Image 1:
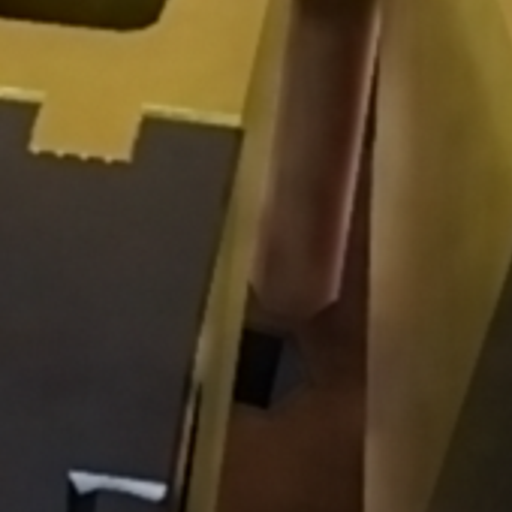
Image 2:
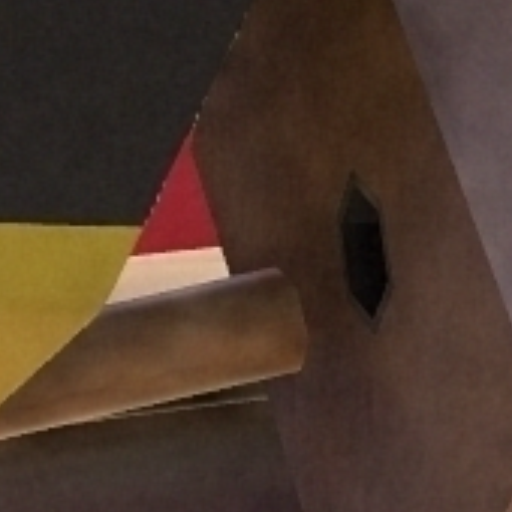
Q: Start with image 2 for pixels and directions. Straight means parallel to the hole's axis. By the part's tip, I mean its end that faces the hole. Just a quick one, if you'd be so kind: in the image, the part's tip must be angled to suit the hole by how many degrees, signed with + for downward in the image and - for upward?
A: +6°

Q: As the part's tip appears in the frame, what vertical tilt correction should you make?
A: Tip tilted down

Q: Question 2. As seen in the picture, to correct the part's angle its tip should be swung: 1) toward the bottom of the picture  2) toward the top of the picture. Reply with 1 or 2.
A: 1

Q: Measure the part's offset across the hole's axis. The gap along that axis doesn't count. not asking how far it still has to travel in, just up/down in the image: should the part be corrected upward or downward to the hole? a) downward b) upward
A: b

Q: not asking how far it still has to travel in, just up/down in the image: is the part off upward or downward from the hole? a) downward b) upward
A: a

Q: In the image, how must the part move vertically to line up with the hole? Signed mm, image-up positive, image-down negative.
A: +4.2 mm

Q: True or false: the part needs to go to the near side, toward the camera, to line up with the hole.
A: True

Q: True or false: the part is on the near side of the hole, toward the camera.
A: False

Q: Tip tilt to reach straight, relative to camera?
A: 2° toward the camera.
